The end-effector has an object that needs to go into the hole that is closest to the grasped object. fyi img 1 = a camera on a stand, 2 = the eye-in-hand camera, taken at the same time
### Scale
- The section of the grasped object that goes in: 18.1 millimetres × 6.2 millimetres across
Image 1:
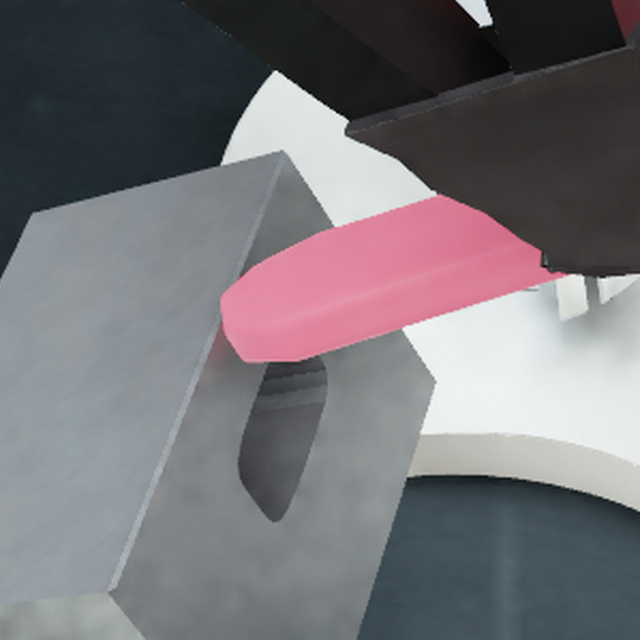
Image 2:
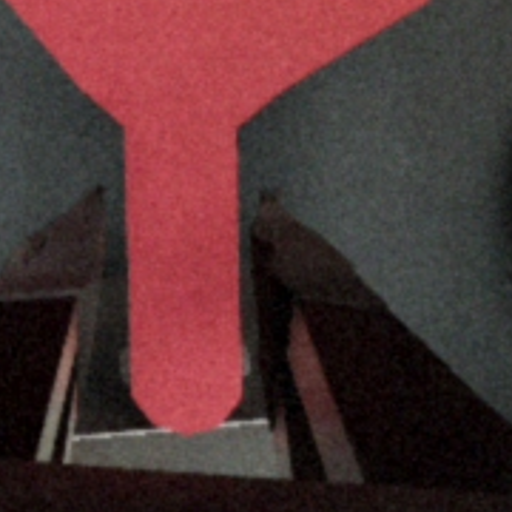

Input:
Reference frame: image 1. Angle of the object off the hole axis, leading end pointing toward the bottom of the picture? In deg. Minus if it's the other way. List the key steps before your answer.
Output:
Leading end at [238, 314]
30 mm back along its center line: [491, 245]
If it were straight, that would be at [502, 260]
The difference has a component of 16.7 px toward the top of the picture
At about 10.45 px/mm, that's 16.7 / 10.45 = 1.6 mm
Its tail end leans asin(1.6 / 30) = 3° that way, so its leading end points toward the bottom of the picture
Final answer: +3

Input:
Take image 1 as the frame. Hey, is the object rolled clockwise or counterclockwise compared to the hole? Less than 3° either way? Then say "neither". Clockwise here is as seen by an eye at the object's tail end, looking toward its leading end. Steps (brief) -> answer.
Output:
Across its leading end, its midline runs from [224, 291] to [252, 336]
Matched to the hole, that would run from [222, 294] to [254, 333]
So it's rolled about 9° clockwise
Final answer: Clockwise

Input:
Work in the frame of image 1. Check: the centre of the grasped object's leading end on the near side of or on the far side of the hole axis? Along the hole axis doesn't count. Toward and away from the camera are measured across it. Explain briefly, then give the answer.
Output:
Image 1: leading end at [238, 314], hole at [284, 421]
Image 2: leading end at [183, 419], hole at [184, 361]
Let g be the gap along the axis, d the offset away from image 1's camera, and s the offset downward in image 1
s ≈ -12.0 mm
In image 1 it looks -2.8 mm out along the axis: 0.86 g + 0.51 d + 0.01 s = -2.8
In image 2 it looks 0.0 mm across the axis (right is positive): -0.84 d + 0.54 s = 0.0
Solving: g = 1.5 mm, d = -7.7 mm
Final answer: Near side

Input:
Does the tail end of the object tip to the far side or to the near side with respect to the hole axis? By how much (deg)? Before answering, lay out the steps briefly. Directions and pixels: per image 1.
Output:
Leading end at [238, 314]
30 mm back along its center line: [491, 245]
If it were straight, that would be at [502, 260]
The difference has a component of 7.7 px to the near side
At about 4.65 px/mm, that's 7.7 / 4.65 = 1.7 mm
Its tail end leans asin(1.7 / 30) = 3° that way, so its leading end points to the far side
Final answer: 3° to the near side
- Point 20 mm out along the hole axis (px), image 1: [453, 393]
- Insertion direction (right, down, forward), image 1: [-0.74, 0.15, 0.65]
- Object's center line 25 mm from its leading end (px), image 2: [188, 327]
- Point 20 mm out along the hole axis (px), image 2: [187, 281]
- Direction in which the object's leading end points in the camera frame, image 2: [-0.10, 0.57, 0.82]
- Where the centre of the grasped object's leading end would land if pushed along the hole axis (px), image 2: [183, 425]
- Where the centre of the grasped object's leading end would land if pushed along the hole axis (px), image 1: [225, 317]
